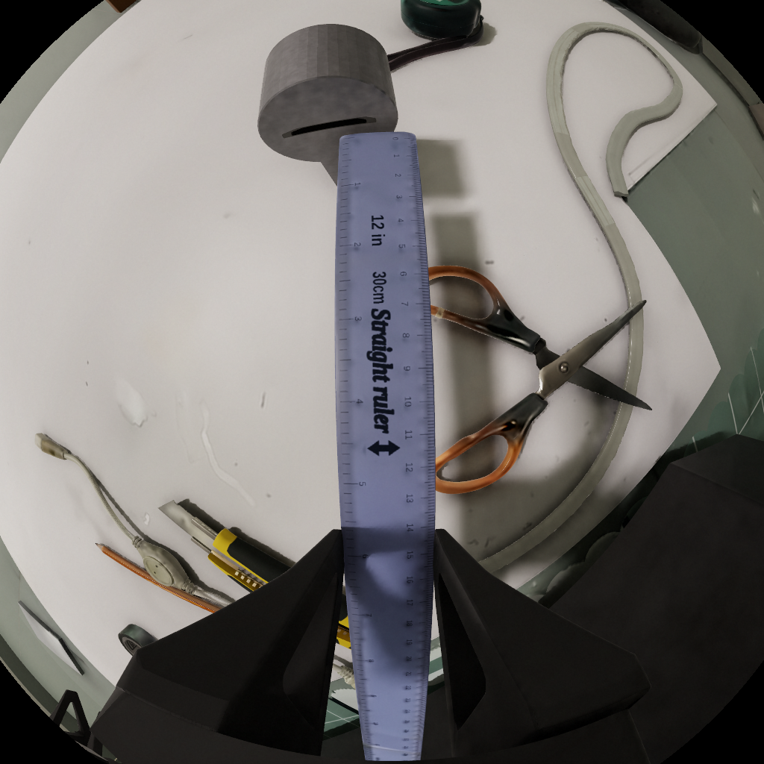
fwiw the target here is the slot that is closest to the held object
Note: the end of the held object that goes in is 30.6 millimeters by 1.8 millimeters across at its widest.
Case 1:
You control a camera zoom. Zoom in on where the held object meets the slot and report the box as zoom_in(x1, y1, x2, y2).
zoom_in(250, 20, 600, 370)
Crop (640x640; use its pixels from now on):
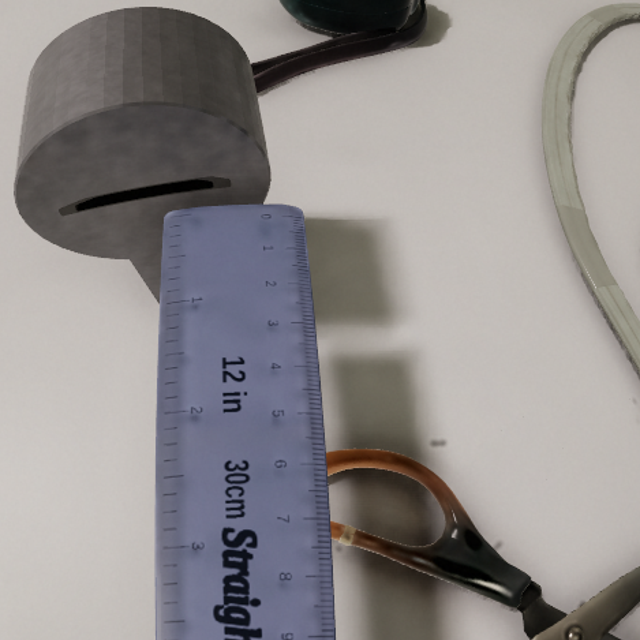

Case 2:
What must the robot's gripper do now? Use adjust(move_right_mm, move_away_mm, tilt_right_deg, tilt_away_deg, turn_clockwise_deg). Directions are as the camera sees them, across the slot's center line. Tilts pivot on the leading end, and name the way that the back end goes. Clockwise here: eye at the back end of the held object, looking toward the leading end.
adjust(-20.0, 3.0, 4, 6, -2)
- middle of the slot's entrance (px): (142, 193)
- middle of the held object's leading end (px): (233, 206)
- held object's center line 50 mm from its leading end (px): (238, 389)
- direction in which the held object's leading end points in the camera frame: [-0.03, -1.00, 0.04]
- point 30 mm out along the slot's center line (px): (147, 292)
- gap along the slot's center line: 10 mm
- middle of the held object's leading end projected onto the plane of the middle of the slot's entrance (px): (229, 177)
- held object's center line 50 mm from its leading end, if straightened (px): (255, 401)
